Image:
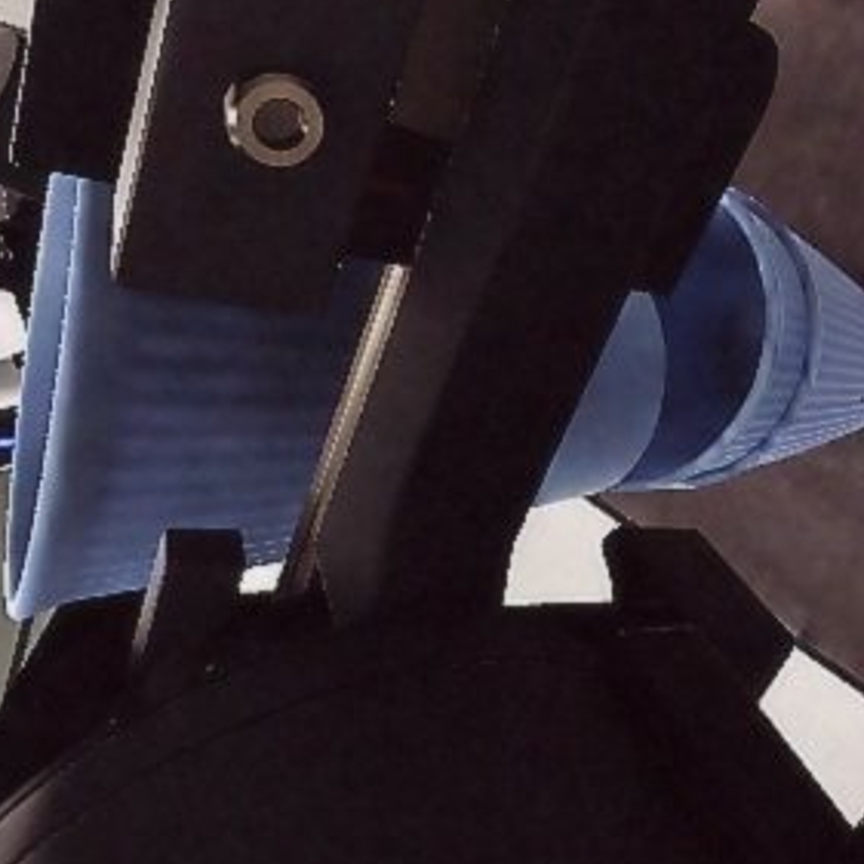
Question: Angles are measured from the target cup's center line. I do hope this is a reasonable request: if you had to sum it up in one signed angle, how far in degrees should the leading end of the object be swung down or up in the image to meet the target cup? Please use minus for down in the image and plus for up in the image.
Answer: -1.5°
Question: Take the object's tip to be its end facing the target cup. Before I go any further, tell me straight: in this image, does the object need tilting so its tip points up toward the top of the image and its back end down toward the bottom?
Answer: No
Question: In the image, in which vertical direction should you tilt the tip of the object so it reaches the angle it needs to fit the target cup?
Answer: Down
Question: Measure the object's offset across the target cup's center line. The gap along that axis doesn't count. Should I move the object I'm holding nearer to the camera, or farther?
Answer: I should move it farther.
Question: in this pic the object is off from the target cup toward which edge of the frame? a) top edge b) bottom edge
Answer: b
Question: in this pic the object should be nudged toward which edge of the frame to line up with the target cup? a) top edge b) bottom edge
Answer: a
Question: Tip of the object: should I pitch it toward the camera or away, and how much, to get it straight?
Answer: Away, 11.0°
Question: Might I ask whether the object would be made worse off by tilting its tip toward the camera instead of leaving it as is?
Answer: Yes
